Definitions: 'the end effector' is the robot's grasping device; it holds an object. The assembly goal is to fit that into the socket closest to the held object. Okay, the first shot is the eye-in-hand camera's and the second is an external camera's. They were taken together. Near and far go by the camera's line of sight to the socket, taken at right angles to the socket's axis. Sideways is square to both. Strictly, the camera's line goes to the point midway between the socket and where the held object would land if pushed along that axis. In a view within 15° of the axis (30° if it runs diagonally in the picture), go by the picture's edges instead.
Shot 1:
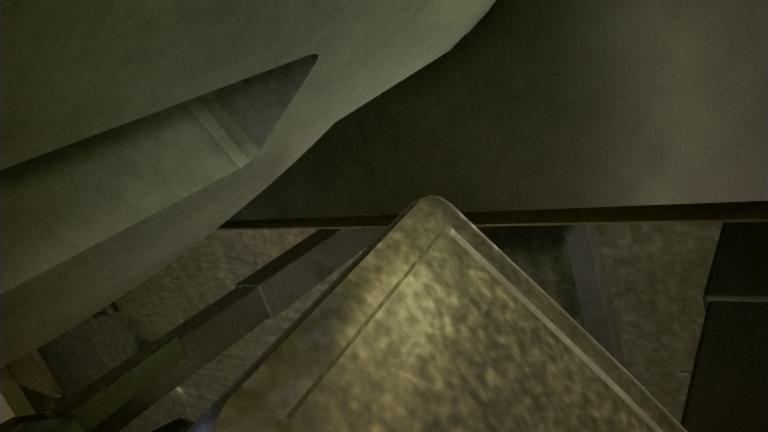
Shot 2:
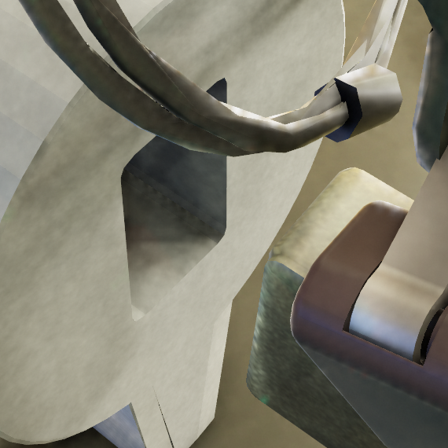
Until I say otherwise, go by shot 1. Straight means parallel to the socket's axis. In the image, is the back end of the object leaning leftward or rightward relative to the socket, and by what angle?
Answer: Rightward, 4°
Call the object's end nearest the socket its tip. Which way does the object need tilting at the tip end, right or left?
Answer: Right
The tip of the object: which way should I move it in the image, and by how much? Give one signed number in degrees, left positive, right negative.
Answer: -4°
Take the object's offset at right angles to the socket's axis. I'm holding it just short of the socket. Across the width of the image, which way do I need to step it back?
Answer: To the left.
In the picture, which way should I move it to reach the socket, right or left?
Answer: left
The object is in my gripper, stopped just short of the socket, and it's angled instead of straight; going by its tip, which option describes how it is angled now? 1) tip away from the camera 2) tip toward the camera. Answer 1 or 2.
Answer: 1
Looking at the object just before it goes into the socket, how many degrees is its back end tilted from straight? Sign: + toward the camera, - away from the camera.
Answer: +2°
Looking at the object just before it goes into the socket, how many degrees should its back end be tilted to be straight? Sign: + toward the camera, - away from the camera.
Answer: -2°
